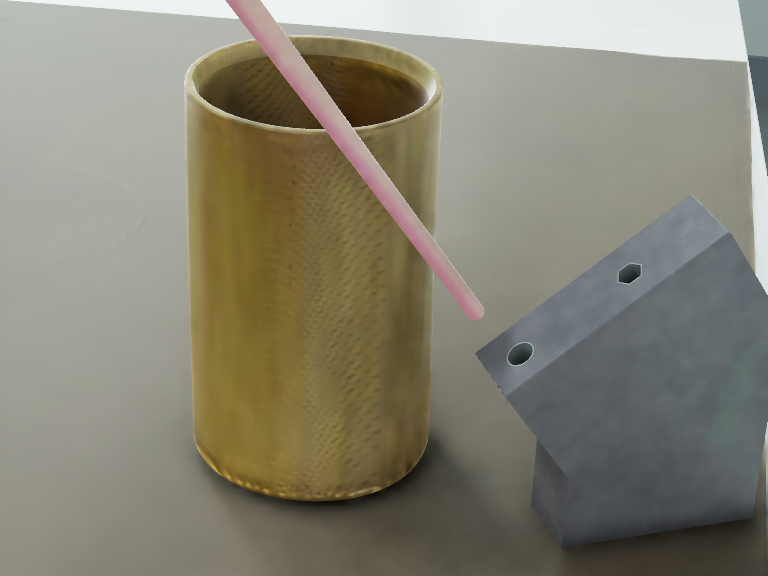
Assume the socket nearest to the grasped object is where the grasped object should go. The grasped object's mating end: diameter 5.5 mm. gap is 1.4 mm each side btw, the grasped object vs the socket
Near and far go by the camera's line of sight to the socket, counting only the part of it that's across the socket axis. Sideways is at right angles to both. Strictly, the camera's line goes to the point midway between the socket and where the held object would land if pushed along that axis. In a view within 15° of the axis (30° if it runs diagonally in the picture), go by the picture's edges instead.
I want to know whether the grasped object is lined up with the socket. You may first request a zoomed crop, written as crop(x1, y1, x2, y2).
crop(440, 250, 590, 400)
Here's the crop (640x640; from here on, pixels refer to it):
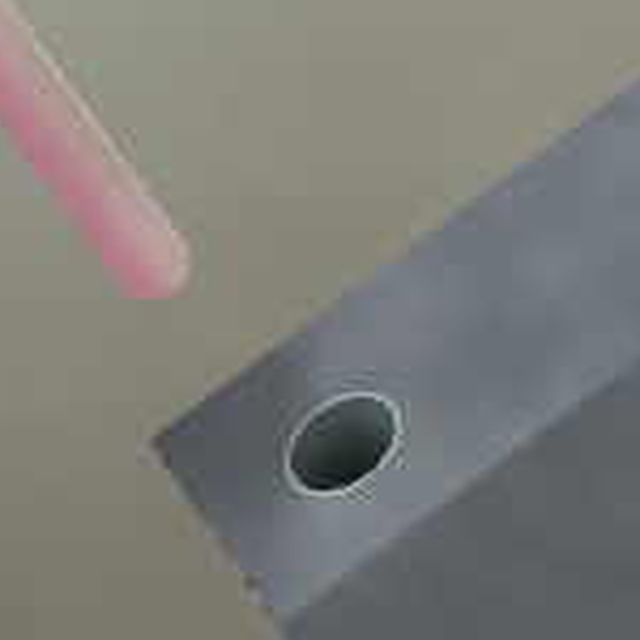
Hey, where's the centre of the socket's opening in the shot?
(342, 443)
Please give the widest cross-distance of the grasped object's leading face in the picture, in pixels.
76
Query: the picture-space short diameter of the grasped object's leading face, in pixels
47
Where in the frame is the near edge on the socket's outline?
(366, 475)
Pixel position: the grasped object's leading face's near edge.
(177, 297)
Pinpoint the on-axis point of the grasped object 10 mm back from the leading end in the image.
(94, 186)
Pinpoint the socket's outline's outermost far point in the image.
(318, 412)
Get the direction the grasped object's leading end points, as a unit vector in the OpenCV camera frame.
[0.50, 0.63, 0.59]
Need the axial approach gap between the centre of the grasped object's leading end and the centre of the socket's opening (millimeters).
22.9
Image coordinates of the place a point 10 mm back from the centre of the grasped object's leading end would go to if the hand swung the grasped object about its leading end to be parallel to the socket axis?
(95, 188)
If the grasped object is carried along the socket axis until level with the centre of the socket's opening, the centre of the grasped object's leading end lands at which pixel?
(314, 478)
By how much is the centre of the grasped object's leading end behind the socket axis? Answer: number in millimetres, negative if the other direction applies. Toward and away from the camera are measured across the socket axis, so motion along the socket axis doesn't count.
-1.1
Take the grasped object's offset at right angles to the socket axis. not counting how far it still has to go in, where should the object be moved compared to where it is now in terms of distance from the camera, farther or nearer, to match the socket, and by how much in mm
farther, 1.1 mm
